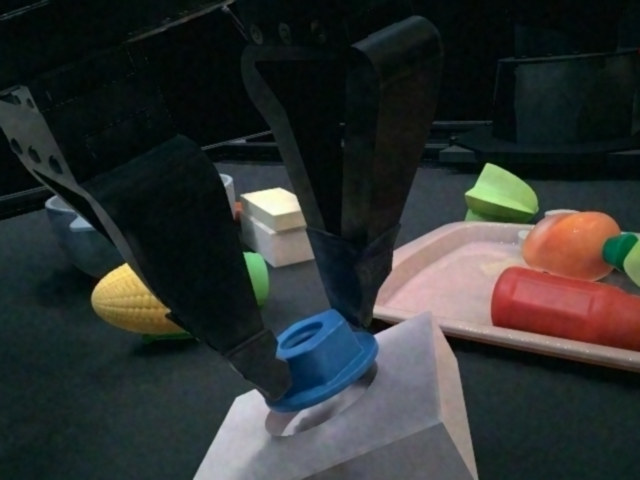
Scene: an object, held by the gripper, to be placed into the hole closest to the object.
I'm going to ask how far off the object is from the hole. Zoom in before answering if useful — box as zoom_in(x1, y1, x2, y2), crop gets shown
zoom_in(200, 220, 460, 480)
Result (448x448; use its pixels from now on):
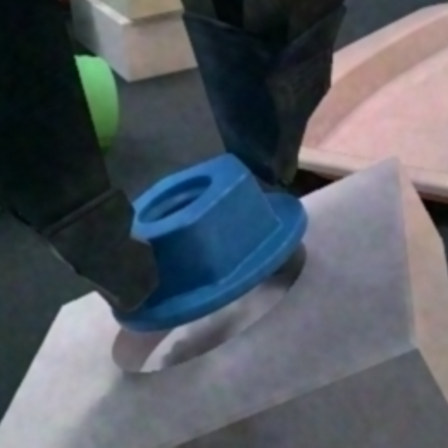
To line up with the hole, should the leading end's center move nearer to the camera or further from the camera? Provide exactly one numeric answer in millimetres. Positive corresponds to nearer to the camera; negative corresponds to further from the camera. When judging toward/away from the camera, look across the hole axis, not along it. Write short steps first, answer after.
Leading end at (212, 265), hole at (208, 299)
Gap along the axis ≈ 5.2 mm
Pushed straight in, it lands at (228, 292)
Its miss has a component of 4.8 px nearer to the camera
Scale that way ≈ 2.34 px/mm
Offset = 4.8 / 2.34 = 2.1 mm
Answer: -2.1
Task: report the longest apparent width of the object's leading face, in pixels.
219 px
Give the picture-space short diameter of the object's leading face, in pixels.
80 px
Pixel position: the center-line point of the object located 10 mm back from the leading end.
(182, 212)
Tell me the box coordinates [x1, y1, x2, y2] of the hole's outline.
[111, 234, 306, 371]
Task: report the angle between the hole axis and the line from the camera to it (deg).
69°
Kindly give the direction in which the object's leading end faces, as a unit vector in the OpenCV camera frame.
[0.47, 0.86, 0.18]
